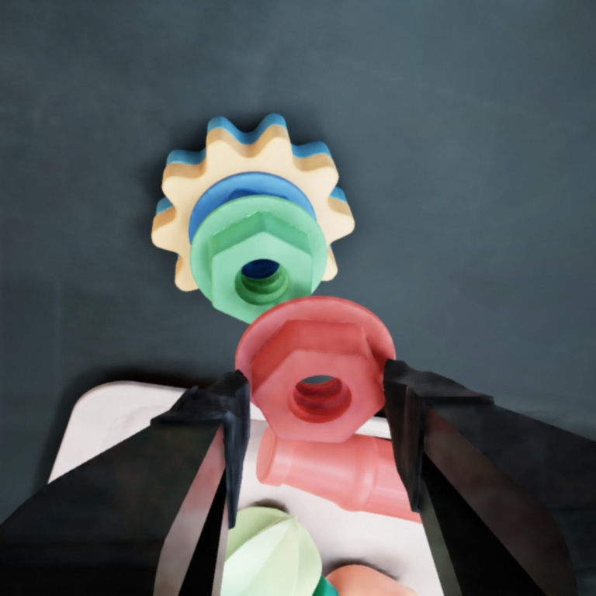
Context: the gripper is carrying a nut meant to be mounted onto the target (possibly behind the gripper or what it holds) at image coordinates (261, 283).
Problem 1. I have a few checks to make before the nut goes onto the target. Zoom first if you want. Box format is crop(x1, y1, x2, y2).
crop(110, 130, 470, 490)
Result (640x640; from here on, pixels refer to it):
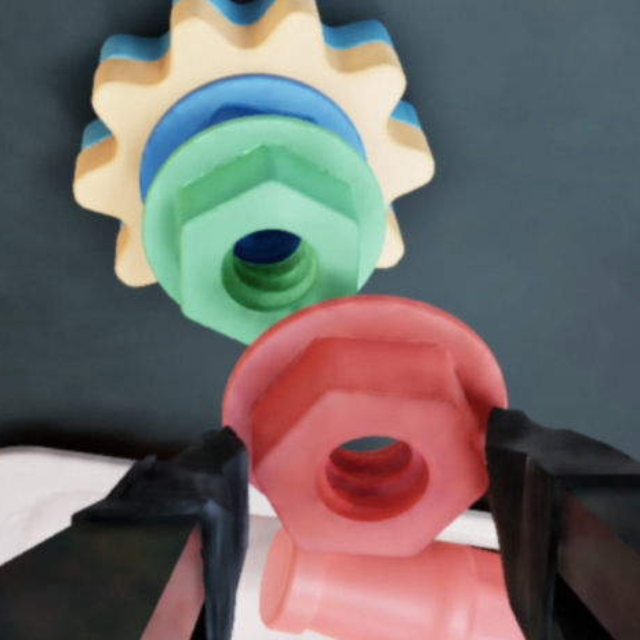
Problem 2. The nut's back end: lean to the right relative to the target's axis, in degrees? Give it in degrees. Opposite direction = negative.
-3
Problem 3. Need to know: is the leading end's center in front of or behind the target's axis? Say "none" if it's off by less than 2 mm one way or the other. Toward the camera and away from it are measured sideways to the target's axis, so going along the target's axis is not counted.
Behind
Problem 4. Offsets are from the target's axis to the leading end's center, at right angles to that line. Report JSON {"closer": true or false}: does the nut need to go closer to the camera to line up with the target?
{"closer": true}
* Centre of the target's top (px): [269, 271]
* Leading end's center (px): [364, 409]
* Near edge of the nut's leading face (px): [348, 293]
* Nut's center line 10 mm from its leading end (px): [370, 464]
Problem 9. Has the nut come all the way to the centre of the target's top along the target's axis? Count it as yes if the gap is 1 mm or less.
No
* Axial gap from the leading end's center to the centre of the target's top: 22.6 mm
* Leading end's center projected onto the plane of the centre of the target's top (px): [344, 306]
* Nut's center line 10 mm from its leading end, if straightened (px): [374, 463]
